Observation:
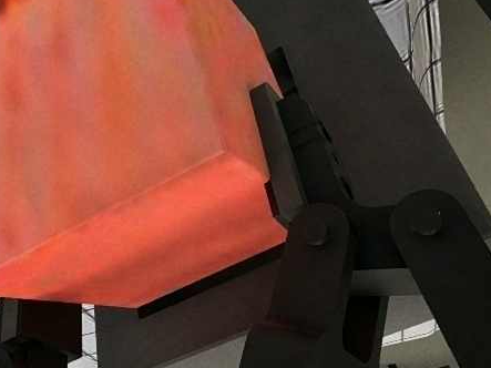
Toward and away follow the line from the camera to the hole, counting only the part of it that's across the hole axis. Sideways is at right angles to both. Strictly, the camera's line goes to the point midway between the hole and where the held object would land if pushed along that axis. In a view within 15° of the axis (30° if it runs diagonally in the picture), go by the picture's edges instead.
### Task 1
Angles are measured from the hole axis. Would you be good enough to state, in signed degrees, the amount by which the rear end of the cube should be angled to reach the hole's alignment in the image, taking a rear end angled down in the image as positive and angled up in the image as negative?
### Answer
-4°

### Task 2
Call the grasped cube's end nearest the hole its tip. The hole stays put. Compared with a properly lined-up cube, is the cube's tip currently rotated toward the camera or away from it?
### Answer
The tip is rotated 11° away from the camera.

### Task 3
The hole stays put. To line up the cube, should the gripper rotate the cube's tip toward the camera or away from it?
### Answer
Rotate the tip 11° toward the camera.
